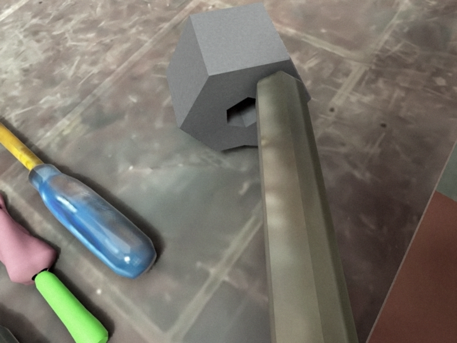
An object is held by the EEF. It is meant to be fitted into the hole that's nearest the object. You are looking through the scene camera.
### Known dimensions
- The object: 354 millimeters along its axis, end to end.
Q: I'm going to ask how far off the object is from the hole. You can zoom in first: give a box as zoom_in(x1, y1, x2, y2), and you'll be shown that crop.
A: zoom_in(130, 0, 400, 270)
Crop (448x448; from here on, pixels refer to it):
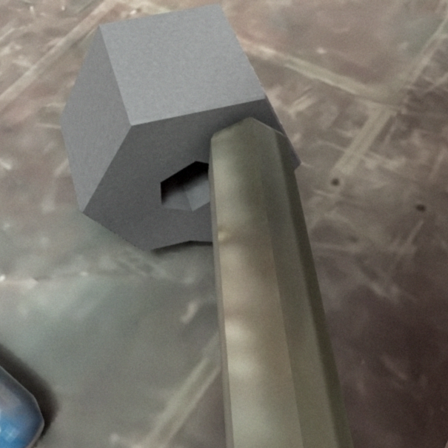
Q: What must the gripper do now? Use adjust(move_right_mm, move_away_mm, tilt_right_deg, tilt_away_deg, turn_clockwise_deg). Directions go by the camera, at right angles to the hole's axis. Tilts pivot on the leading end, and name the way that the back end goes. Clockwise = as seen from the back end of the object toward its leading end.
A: adjust(-17.1, 11.4, 11, 13, 0)
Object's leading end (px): (245, 148)
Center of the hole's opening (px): (194, 188)
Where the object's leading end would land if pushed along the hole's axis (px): (241, 139)
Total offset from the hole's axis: 20.6 mm
